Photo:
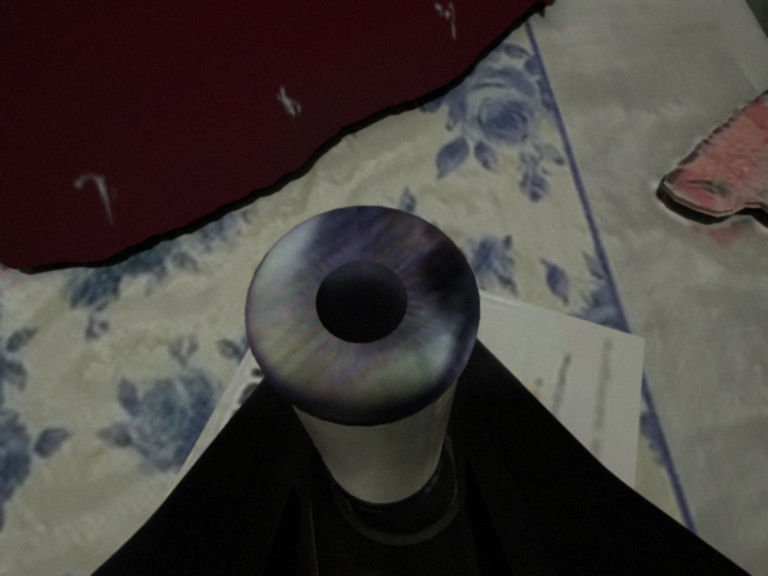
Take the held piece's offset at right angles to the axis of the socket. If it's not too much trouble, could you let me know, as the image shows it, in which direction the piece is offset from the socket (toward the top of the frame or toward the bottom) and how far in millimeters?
Toward the top of the frame, 2.3 mm
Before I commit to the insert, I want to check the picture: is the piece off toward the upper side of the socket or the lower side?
It's off toward the upper side in the picture.
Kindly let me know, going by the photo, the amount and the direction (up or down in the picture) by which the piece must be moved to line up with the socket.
Down, 2.3 mm
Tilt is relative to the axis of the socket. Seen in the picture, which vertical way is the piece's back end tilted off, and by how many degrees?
Up, 2°
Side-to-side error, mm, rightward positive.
-2.6 mm
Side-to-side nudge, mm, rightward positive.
2.6 mm
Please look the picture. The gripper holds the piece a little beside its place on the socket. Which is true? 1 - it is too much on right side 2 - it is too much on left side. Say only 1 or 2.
2
